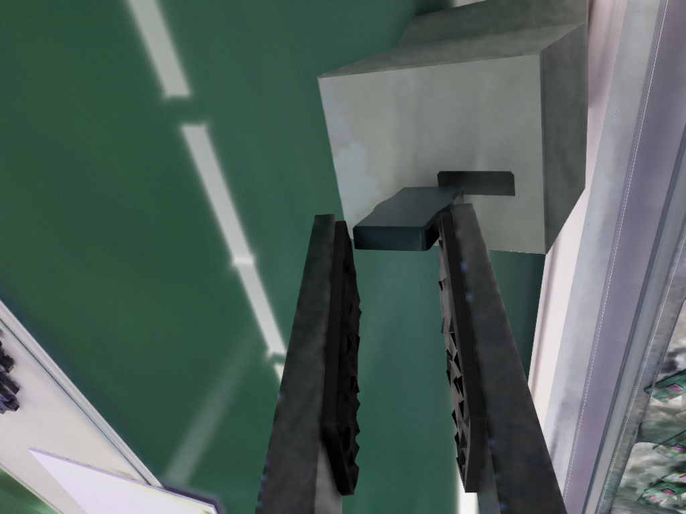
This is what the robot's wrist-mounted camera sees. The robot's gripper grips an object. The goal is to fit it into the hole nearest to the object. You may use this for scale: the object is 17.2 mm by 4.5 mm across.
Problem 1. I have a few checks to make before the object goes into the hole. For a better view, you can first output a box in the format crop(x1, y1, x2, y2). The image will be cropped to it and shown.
crop(300, 90, 540, 330)
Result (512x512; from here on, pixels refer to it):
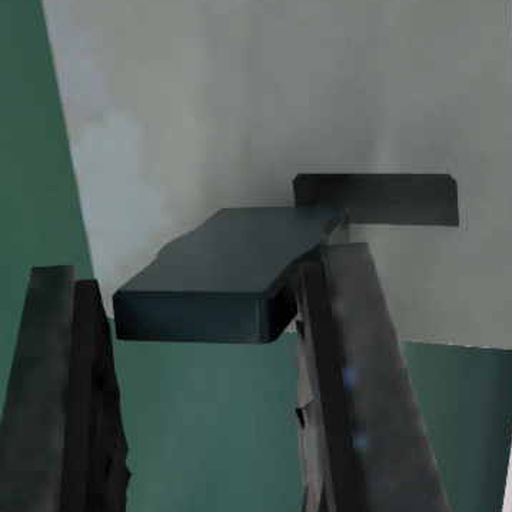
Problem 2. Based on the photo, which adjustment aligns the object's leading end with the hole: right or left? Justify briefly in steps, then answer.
Leading end at (284,225), hole at (372,199)
Gap along the axis ≈ 3.8 mm
Pushed straight in, it lands at (297,213)
Its miss has a component of 73.8 px left
Scale that way ≈ 8.66 px/mm
Offset = 73.8 / 8.66 = 8.5 mm
Answer: right
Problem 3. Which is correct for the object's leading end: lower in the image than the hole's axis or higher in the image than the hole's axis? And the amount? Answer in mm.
lower, 3.7 mm
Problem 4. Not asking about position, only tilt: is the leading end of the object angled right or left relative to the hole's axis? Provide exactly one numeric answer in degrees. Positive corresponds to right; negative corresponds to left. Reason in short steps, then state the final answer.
Leading end at (284,225)
30 mm back along its center line: (198,307)
If it were straight, that would be at (155,340)
The difference has a component of 39.9 px right
At about 10.04 px/mm, that's 39.9 / 10.04 = 4.0 mm
Its tail end leans asin(4.0 / 30) = 8° that way, so its leading end points left
Answer: -8
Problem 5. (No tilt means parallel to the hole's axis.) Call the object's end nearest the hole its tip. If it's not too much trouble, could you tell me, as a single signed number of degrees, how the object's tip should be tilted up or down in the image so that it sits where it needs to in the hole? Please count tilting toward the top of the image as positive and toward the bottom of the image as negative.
+8°
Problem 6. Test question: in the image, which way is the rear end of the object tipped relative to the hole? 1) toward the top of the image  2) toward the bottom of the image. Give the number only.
1
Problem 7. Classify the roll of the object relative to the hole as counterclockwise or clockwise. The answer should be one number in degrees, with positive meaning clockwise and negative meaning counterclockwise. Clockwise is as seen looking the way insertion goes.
1
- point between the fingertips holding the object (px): (205,359)
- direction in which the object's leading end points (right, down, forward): [0.40, -0.34, 0.85]
